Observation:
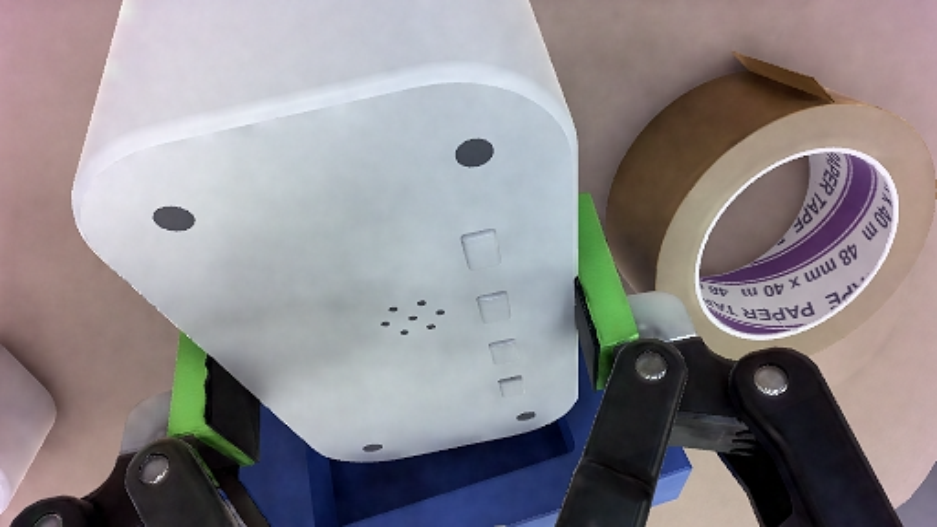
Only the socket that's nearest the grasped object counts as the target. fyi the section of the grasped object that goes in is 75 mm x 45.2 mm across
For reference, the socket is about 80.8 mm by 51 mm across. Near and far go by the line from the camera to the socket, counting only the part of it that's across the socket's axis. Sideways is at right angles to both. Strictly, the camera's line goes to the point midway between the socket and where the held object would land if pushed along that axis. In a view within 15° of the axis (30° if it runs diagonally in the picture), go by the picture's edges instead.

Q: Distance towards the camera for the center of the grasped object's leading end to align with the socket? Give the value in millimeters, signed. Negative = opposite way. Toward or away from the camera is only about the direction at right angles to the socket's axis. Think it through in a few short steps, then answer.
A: Leading end at [447, 379], socket at [428, 413]
Gap along the axis ≈ 4.2 mm
Pushed straight in, it lands at [449, 385]
Its miss has a component of 16.6 px further from the camera
Scale that way ≈ 2.86 px/mm
Offset = 16.6 / 2.86 = 5.8 mm
So: 5.8
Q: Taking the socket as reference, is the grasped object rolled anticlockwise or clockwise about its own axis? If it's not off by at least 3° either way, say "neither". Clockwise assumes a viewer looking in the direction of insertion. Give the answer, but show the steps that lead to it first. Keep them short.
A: Across its leading end, its midline runs from [373, 395] to [521, 364]
Matched to the socket, that would run from [374, 403] to [519, 356]
So it's rolled about 7° clockwise
So: clockwise
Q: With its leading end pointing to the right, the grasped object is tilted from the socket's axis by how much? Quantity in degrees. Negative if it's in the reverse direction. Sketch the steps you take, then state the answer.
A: Leading end at [447, 379]
50 mm back along its center line: [413, 301]
If it were straight, that would be at [415, 298]
The difference has a component of 2.6 px to the left
At about 3.94 px/mm, that's 2.6 / 3.94 = 0.7 mm
Its back end leans asin(0.7 / 50) = 1° that way, so its leading end points to the right
So: 1
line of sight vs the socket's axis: 24°
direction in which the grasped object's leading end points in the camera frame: [0.14, 0.55, 0.82]
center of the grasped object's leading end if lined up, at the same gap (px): [426, 408]
